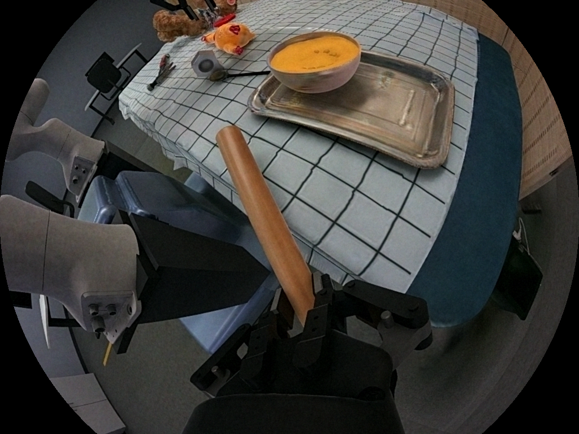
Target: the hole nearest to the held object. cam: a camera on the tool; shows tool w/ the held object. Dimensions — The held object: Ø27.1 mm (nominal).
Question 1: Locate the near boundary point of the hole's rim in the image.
(204, 59)

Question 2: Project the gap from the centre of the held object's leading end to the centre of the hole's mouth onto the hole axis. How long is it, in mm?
Unclear at this size: about 213 to 257 mm. A closer look would help.

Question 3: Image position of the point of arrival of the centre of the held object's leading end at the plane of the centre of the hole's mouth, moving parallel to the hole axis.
(205, 61)

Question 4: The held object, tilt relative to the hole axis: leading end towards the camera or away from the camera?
Towards

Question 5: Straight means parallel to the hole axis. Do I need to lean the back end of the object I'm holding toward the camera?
Yes.

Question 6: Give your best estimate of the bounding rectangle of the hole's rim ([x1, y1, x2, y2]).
[198, 58, 213, 72]

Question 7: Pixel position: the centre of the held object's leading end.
(227, 134)

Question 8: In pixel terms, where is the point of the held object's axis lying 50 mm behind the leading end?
(245, 173)

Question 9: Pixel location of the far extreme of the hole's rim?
(207, 72)

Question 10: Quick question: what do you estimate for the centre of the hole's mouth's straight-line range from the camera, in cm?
43.2 cm

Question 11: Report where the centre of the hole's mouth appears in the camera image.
(206, 65)

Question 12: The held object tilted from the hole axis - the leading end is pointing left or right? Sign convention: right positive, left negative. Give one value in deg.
-4

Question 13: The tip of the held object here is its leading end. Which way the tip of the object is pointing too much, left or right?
It points too much to the left.

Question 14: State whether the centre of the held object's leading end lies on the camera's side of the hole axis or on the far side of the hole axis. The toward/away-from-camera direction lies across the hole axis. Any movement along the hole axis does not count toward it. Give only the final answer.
Camera's side

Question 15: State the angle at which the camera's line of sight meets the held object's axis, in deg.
52 deg

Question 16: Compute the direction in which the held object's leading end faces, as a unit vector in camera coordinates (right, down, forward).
[-0.44, -0.88, 0.15]

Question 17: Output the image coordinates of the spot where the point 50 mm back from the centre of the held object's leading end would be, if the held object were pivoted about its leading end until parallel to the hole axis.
(239, 168)

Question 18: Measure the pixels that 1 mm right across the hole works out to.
0.5
